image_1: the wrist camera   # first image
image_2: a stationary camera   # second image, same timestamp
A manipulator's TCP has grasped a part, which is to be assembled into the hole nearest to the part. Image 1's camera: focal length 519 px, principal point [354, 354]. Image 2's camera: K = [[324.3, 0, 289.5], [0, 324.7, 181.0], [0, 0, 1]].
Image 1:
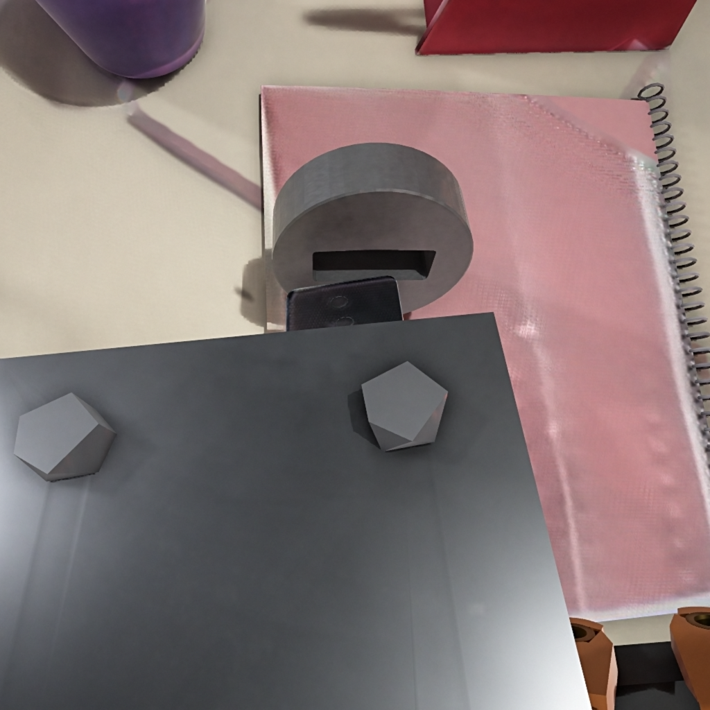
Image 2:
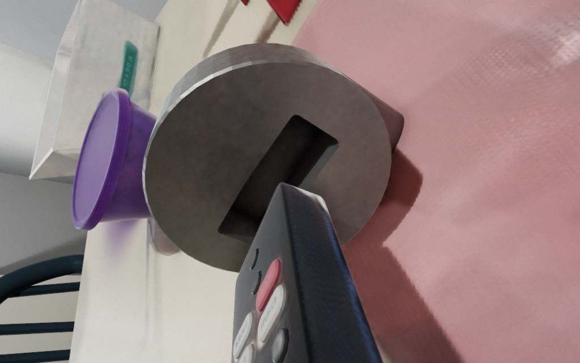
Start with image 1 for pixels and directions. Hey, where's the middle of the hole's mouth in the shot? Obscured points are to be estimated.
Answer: [372, 265]
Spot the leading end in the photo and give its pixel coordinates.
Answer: [342, 292]
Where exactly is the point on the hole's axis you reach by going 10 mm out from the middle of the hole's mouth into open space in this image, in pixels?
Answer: [375, 286]
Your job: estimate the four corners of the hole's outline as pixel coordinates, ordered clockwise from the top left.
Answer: [312, 250], [437, 249], [428, 279], [312, 281]
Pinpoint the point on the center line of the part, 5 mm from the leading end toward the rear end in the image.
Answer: [343, 302]
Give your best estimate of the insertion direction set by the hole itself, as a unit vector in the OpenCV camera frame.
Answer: [-0.06, -0.87, 0.49]
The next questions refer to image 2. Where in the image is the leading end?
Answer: [276, 238]
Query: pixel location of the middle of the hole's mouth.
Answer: [275, 188]
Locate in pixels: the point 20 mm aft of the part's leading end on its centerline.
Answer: [281, 285]
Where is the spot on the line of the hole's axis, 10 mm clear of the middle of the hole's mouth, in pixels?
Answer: [280, 206]
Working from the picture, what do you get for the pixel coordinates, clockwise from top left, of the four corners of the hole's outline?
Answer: [292, 111], [343, 141], [262, 248], [213, 231]
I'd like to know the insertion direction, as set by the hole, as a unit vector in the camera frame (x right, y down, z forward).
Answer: [-0.19, -0.53, 0.82]
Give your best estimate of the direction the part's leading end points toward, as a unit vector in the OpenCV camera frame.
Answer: [-0.10, -0.49, 0.87]
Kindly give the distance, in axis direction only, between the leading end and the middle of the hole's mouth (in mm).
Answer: 8
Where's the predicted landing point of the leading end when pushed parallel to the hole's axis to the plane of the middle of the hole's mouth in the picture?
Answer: [272, 222]
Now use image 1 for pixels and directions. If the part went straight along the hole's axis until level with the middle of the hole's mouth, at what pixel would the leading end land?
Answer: [341, 276]
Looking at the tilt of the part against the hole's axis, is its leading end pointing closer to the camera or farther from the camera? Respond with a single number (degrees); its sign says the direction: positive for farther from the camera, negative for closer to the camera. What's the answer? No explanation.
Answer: 6.3
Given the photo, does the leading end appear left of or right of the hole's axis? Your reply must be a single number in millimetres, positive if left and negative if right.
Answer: 13
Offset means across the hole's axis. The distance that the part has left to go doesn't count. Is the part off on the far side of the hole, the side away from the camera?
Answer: Yes
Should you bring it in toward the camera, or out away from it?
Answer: In toward the camera
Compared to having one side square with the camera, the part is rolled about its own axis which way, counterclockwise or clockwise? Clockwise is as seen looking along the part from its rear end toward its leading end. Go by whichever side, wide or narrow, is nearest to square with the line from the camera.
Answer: counterclockwise
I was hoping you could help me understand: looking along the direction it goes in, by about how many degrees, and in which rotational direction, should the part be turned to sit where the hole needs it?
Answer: 11.1° clockwise
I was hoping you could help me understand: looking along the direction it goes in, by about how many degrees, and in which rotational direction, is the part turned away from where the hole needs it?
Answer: 11.1° counterclockwise
